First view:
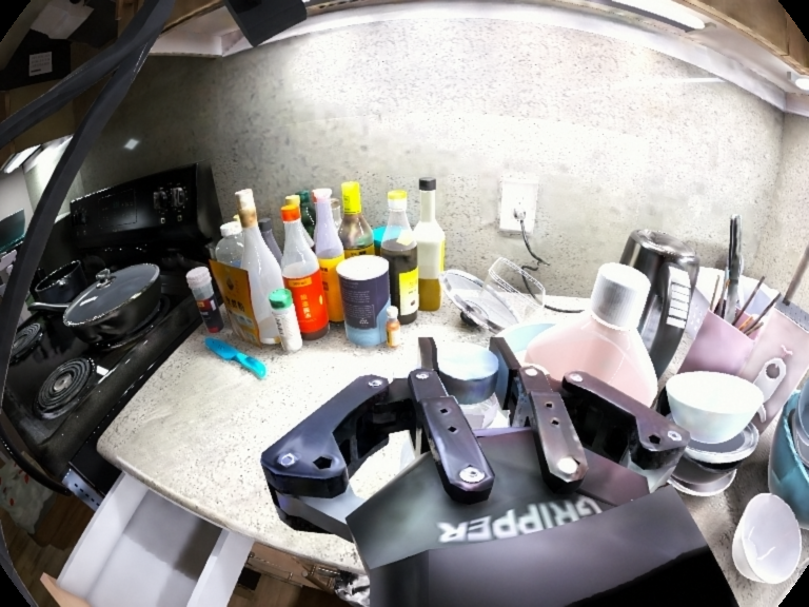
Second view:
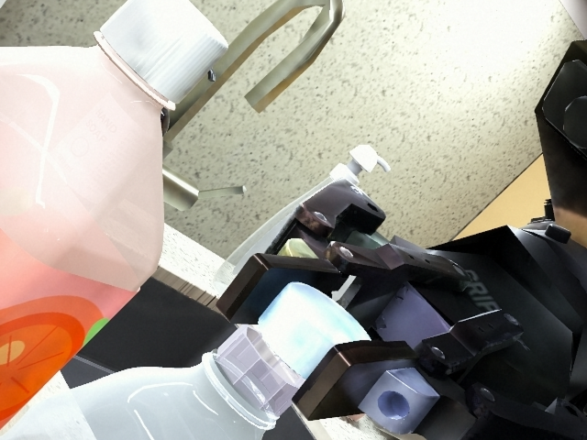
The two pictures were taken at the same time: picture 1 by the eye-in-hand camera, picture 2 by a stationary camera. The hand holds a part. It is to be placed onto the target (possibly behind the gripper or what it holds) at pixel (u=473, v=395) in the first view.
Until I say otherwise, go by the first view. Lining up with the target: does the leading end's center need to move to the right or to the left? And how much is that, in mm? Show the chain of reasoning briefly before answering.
Leading end at [462, 383], target at [473, 395]
Gap along the axis ≈ 7.4 mm
Pushed straight on, it lands at [461, 393]
Its miss has a component of 12.7 px to the left
Scale that way ≈ 1.98 px/mm
Offset = 12.7 / 1.98 = 6.4 mm
Final answer: Right, 6.4 mm

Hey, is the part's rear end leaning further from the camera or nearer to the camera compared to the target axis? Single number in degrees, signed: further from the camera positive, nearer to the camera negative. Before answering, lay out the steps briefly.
Leading end at [462, 383]
10 mm back along its center line: [464, 366]
If it were straight, that would be at [464, 368]
The difference has a component of 2.2 px further from the camera
At about 1.44 px/mm, that's 2.2 / 1.44 = 1.5 mm
Its rear end leans asin(1.5 / 10) = 9° that way, so its leading end points nearer to the camera
Final answer: 9
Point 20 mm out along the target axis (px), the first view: [478, 366]
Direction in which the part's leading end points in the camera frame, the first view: [-0.02, 0.92, 0.40]
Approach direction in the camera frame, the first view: [0.03, 0.85, 0.53]
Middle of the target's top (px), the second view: [274, 356]
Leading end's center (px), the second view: [302, 354]
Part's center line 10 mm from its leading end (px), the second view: [323, 328]
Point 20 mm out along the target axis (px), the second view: [322, 309]
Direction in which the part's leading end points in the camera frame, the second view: [-0.61, 0.76, 0.24]
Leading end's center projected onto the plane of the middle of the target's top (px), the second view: [284, 371]

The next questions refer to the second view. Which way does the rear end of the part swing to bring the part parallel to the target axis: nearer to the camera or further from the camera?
Further

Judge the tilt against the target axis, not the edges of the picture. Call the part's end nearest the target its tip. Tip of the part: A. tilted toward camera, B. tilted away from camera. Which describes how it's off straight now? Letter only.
B
